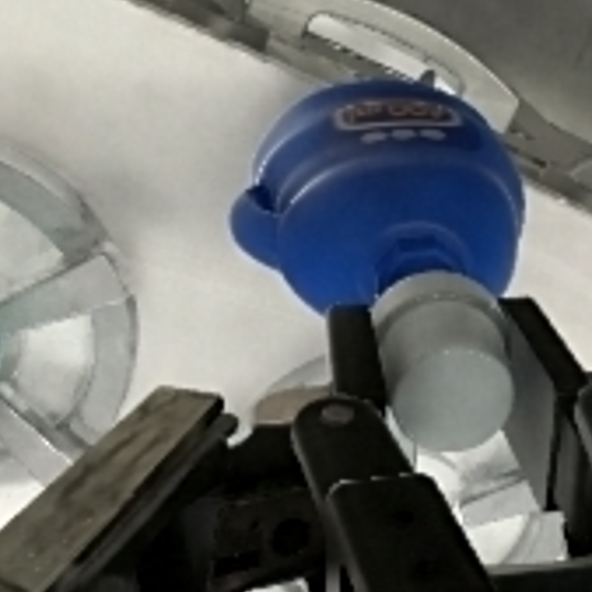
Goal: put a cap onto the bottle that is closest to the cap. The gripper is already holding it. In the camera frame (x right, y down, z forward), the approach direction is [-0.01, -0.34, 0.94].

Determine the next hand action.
Shift the cap 5.9 mm to the far side. Then slide it straight on.

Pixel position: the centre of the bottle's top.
[422, 292]

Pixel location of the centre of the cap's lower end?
[433, 336]

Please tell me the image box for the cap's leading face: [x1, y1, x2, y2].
[362, 270, 503, 399]

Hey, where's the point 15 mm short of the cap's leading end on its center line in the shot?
[445, 376]

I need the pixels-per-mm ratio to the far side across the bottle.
4.4

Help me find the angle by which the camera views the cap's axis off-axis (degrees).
26.4°

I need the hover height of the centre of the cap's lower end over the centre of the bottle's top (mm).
33.3 mm

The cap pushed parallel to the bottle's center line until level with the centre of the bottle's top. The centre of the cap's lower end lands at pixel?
[413, 267]
